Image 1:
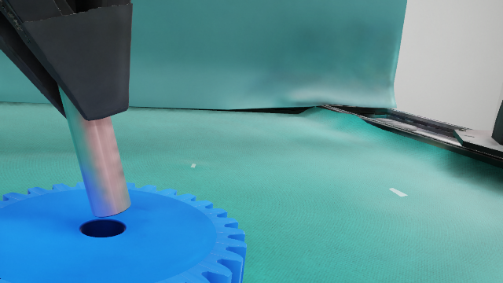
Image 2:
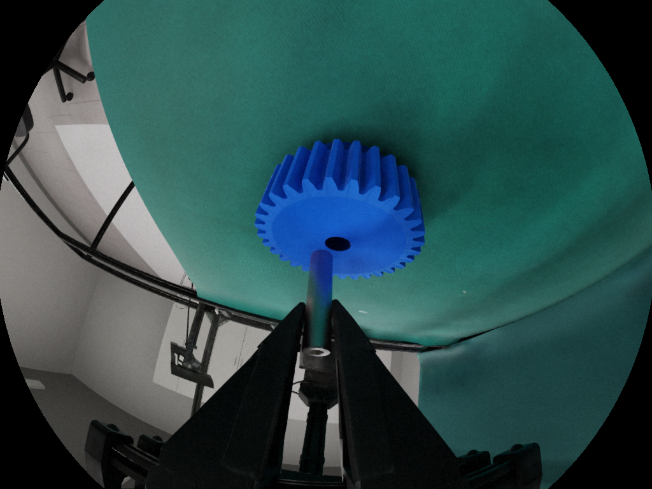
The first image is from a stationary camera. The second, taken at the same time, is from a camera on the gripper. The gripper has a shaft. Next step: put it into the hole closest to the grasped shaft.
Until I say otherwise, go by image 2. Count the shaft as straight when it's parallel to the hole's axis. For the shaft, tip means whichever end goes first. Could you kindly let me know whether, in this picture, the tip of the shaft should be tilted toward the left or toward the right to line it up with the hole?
The tip should be tilted toward the right.
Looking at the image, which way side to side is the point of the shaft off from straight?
Left
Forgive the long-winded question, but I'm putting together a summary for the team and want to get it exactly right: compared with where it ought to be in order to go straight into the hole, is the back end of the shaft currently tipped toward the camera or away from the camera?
Toward
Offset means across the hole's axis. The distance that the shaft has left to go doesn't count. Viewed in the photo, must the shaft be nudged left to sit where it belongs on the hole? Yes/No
No
